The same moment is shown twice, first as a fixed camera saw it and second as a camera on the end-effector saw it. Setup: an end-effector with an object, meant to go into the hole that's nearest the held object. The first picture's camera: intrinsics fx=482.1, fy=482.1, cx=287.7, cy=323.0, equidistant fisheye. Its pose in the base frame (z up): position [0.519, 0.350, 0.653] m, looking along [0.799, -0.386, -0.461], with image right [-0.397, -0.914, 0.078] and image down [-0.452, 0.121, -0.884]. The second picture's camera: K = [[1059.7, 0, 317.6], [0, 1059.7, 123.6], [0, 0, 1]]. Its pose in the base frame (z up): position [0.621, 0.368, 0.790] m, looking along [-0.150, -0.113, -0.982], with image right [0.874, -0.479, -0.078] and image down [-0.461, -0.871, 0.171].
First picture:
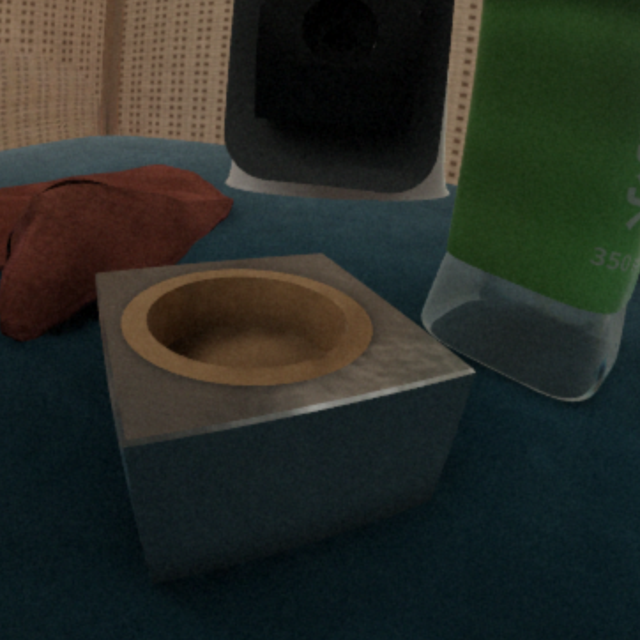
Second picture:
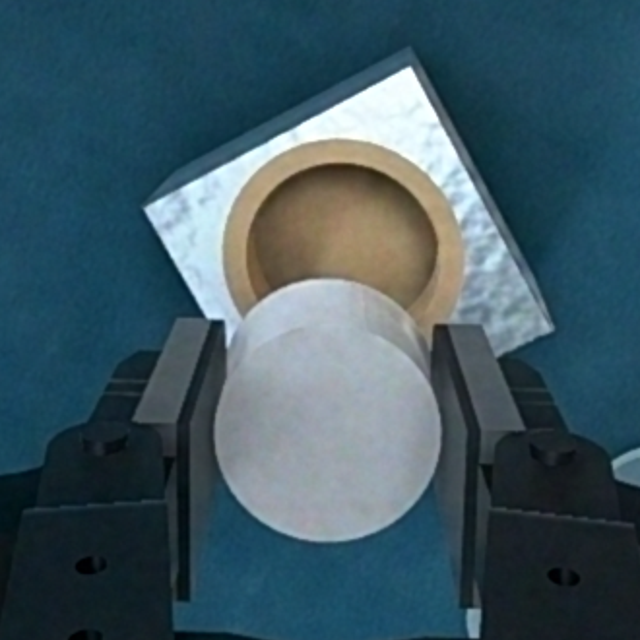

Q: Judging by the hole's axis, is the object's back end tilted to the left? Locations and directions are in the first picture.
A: yes
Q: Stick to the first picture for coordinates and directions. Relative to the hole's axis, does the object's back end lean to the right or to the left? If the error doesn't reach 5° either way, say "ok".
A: ok
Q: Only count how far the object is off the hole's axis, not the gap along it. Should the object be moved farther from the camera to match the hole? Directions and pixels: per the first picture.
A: Yes
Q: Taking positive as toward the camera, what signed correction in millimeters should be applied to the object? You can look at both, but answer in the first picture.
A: -1.4 mm
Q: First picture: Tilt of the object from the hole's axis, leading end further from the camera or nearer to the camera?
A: nearer
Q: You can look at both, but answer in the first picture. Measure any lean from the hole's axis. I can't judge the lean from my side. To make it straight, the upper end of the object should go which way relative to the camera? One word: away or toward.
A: toward
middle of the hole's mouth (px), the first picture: (247, 314)
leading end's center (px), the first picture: (338, 182)
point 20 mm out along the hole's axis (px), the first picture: (253, 196)
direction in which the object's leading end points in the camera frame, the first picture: [-0.02, 0.91, 0.41]
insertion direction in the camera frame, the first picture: [-0.08, 0.88, 0.46]
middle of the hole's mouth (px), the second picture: (342, 259)
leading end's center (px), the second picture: (329, 385)
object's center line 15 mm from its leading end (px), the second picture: (327, 424)
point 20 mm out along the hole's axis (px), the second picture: (335, 298)
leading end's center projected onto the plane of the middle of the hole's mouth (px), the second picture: (338, 328)
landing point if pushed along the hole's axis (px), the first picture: (321, 324)
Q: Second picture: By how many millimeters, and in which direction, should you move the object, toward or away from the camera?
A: 12.4 mm toward the camera
